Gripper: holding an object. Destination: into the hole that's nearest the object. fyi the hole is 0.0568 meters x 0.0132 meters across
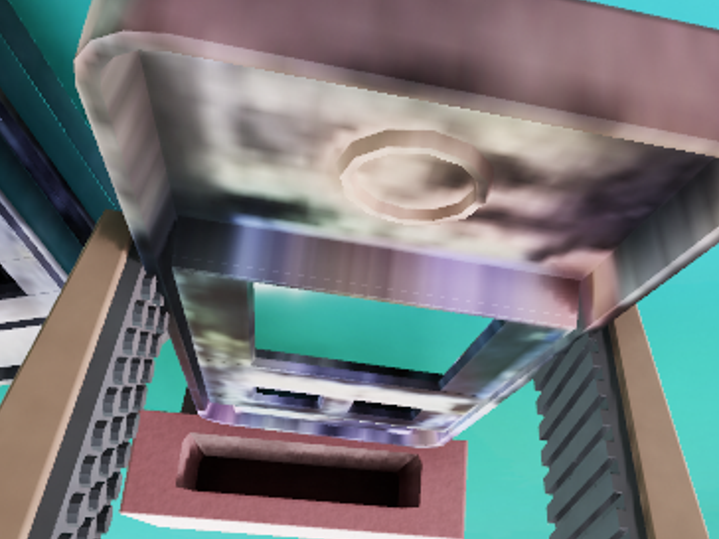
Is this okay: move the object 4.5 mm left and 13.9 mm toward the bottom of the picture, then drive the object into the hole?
Yes. It's already straight, so go ahead.
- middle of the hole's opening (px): (302, 471)
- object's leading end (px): (324, 411)
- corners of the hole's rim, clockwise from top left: (184, 432), (422, 454), (419, 509), (174, 489)
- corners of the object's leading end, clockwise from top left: (223, 374), (427, 401), (423, 448), (215, 423)
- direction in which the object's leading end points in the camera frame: [-0.18, 0.31, 0.93]
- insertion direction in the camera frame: [-0.15, 0.30, 0.94]
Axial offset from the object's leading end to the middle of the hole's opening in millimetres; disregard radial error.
Unclear from nearly end-on: roughly 0 to 12 mm. A look from the side would help.
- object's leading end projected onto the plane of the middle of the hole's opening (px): (324, 413)
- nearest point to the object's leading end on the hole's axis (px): (303, 470)
